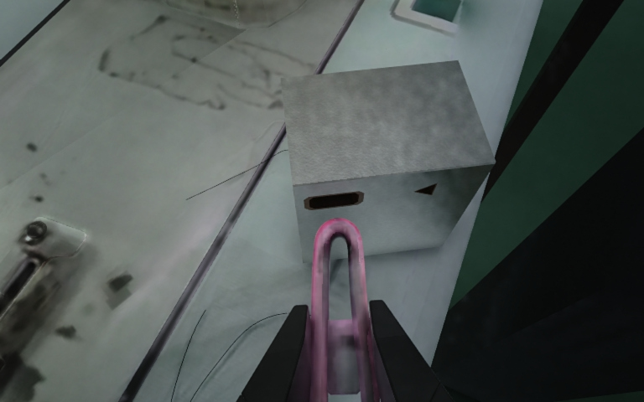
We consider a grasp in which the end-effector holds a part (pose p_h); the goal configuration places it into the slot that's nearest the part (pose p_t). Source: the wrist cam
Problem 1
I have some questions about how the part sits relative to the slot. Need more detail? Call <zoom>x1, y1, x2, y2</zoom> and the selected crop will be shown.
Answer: <zoom>160, 92, 470, 402</zoom>
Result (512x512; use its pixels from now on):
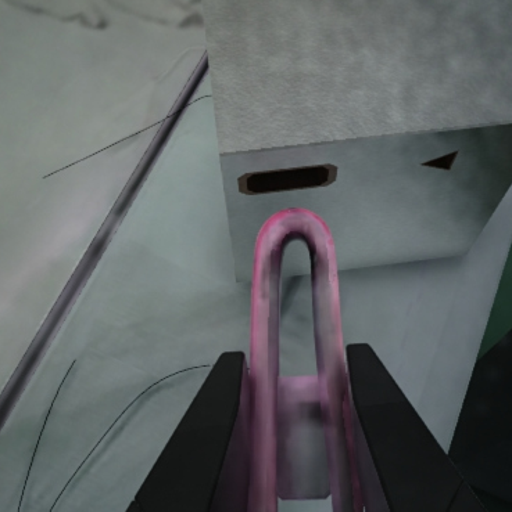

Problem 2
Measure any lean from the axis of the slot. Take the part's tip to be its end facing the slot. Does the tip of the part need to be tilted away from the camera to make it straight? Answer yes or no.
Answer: no

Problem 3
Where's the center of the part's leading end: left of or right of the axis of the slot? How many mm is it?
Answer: 0.1 mm right

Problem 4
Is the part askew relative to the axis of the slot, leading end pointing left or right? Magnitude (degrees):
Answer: 6.1° right

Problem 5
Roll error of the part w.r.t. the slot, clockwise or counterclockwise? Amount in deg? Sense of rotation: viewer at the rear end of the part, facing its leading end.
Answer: 5.4° counterclockwise

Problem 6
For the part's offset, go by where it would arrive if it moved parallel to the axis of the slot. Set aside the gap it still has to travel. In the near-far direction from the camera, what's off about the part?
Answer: It's too near the camera.

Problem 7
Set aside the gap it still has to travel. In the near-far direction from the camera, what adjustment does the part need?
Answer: Move it farther from the camera.
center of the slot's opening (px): (287, 180)
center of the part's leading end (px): (293, 213)
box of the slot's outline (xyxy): [246, 166, 328, 192]
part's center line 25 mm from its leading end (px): (298, 330)
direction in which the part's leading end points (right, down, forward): [-0.02, -0.86, 0.51]
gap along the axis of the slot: 8.6 mm
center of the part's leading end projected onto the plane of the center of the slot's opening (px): (287, 176)
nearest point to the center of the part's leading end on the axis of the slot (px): (293, 216)
